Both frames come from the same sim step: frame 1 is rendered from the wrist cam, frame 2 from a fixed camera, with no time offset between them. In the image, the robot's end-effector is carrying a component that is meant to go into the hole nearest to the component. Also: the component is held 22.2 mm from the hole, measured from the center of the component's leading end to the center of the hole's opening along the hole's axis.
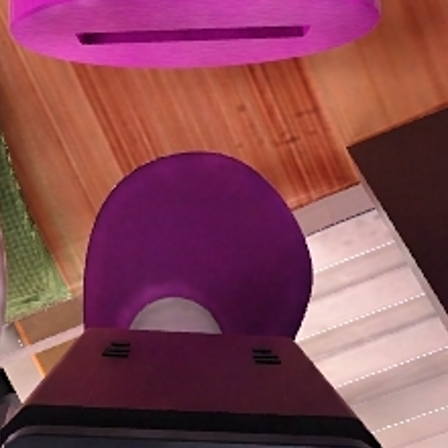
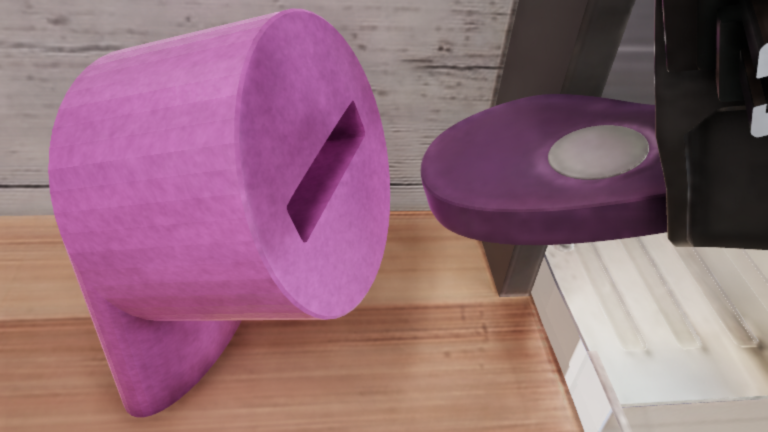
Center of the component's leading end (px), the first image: (196, 151)
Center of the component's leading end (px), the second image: (427, 170)
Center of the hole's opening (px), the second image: (330, 165)
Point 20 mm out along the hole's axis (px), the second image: (412, 155)
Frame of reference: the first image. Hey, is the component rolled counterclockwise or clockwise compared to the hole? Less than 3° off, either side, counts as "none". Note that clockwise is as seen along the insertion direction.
none
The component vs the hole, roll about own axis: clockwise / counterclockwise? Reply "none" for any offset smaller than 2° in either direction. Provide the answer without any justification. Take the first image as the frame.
none
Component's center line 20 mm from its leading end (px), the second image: (518, 163)
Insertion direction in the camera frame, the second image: [-0.91, 0.07, 0.40]
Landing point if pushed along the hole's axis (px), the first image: (192, 40)
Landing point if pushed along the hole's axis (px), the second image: (337, 180)
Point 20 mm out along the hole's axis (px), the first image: (195, 138)
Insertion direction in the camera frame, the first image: [-0.02, -0.99, 0.15]
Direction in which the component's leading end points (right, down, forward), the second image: [-0.91, 0.05, 0.42]
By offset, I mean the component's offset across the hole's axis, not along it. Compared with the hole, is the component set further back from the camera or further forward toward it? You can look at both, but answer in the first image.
Further back
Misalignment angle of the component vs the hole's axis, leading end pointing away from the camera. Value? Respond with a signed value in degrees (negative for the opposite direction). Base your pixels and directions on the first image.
0
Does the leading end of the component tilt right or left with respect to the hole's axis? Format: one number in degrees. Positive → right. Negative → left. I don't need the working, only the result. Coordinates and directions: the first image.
2
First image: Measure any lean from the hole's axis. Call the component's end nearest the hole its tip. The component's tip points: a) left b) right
b
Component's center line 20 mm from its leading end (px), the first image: (196, 256)
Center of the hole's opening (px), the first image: (192, 35)
